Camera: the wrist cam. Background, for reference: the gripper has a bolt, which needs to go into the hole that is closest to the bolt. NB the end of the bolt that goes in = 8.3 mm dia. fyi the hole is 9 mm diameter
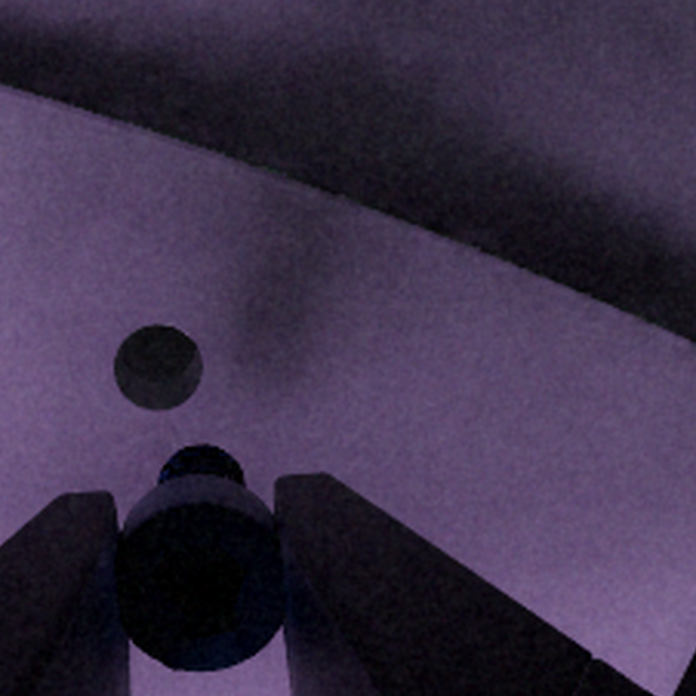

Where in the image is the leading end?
(201, 485)

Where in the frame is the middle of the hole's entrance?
(158, 367)

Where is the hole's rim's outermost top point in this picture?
(157, 324)

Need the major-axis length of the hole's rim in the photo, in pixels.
87 px

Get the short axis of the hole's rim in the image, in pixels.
84 px

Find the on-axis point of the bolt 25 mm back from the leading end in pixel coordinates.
(197, 572)

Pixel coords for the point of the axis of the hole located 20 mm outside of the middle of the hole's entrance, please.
(160, 413)

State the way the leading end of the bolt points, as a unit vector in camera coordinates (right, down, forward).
[-0.07, -0.31, 0.95]

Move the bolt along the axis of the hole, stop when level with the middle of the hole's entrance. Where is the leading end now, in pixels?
(196, 448)

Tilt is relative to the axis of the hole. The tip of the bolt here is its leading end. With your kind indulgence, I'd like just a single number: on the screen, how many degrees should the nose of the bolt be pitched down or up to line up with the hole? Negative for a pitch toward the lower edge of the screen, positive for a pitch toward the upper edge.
+3°

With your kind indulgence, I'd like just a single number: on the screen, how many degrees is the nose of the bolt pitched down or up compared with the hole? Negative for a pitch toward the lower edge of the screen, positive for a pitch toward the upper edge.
-3°

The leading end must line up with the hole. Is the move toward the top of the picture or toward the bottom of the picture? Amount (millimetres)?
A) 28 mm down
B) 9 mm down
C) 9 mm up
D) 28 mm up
C

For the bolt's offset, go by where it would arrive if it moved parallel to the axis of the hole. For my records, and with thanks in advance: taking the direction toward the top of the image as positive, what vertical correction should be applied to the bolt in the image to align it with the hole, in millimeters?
+9 mm

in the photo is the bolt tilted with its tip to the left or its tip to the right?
right

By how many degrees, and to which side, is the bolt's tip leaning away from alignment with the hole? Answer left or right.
3 degrees, right
